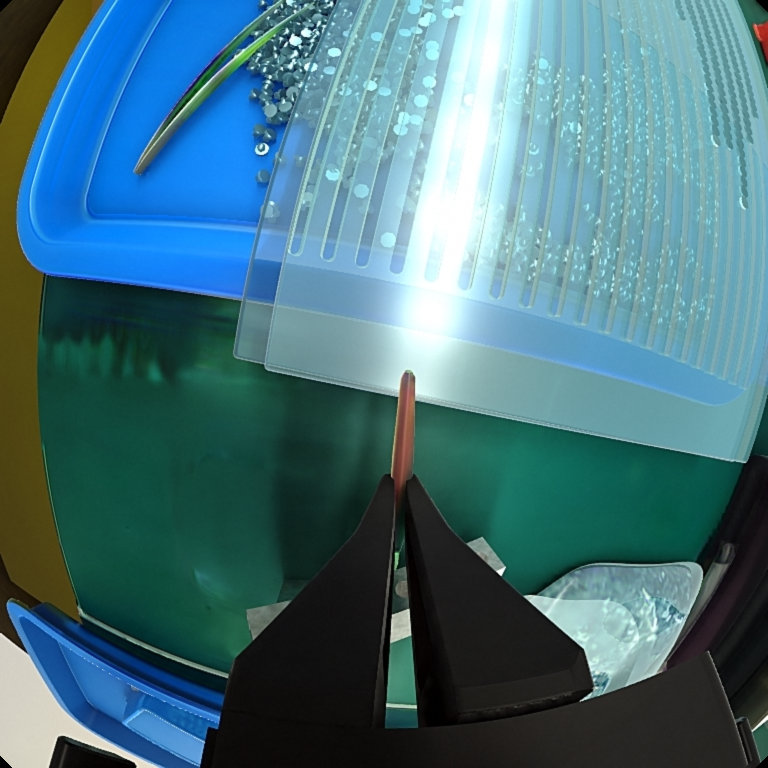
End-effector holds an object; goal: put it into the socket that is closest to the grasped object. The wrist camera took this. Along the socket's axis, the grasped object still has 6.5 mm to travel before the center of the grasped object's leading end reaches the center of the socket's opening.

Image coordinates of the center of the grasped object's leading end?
(394, 569)
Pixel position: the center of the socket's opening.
(405, 589)
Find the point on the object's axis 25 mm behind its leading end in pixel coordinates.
(398, 527)
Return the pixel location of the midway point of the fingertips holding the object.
(399, 488)
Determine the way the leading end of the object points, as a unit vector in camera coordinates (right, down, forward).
[-0.02, 0.89, 0.46]
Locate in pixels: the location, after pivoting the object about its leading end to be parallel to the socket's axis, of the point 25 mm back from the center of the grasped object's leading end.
(398, 529)
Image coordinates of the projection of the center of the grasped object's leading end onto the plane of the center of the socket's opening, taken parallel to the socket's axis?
(394, 577)
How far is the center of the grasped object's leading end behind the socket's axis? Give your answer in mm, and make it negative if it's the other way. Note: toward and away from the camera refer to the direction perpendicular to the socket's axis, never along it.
5
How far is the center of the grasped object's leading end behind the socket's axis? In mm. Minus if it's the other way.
5
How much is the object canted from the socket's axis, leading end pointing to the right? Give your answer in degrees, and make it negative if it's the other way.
0.2
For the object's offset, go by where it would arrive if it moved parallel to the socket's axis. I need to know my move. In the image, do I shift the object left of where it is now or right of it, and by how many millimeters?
Right of it, 5 mm
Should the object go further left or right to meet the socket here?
right
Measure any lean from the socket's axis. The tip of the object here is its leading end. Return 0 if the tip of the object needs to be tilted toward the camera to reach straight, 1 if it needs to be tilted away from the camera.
1
